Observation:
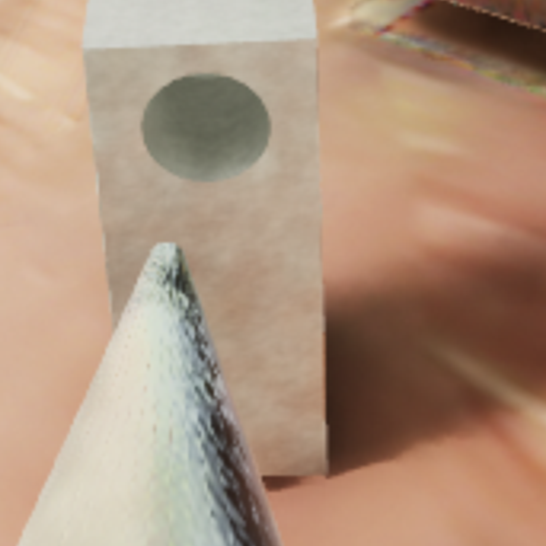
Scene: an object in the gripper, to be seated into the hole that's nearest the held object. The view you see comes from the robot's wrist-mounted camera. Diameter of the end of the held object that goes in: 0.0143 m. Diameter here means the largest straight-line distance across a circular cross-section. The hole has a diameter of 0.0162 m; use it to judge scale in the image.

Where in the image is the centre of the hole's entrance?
(205,128)

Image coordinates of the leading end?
(168,246)

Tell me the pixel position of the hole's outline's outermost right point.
(270,130)

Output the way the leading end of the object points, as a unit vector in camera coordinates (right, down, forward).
[0.07, -0.48, 0.88]

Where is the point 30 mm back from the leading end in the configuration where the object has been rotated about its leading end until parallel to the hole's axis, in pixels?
(161,428)

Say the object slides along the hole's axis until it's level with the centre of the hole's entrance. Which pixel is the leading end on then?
(171,156)

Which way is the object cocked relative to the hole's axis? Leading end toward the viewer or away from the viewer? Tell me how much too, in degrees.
Away, 1°

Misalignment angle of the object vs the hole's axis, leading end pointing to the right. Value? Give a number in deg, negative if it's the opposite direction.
0

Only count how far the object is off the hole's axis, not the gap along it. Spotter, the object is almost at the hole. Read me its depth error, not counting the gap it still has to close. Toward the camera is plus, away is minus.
-4.3 mm

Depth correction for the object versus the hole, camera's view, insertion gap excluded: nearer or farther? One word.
nearer

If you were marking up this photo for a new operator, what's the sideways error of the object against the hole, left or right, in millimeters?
Left, 4.3 mm

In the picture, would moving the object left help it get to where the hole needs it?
No
